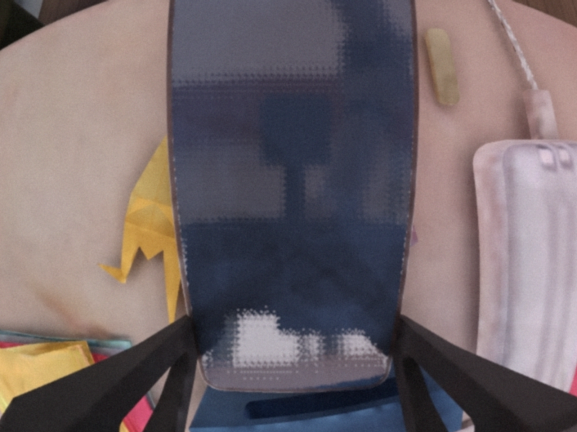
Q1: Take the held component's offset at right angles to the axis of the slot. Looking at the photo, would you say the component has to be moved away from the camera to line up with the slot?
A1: No
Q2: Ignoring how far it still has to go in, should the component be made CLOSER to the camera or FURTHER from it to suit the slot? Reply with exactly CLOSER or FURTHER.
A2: CLOSER
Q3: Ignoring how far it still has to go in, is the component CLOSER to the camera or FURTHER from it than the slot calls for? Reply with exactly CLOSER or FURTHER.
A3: FURTHER
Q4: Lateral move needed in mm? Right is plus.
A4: 15.9 mm
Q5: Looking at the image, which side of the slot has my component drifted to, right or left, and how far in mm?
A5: Left, 15.9 mm
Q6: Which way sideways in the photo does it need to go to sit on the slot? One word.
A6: right
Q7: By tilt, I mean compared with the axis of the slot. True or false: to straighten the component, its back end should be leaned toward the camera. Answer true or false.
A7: false
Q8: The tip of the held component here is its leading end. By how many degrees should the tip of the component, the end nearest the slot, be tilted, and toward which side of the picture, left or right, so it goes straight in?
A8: 9° to the right
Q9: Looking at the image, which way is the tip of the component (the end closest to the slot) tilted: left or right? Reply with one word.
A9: left
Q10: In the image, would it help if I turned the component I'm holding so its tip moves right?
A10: Yes
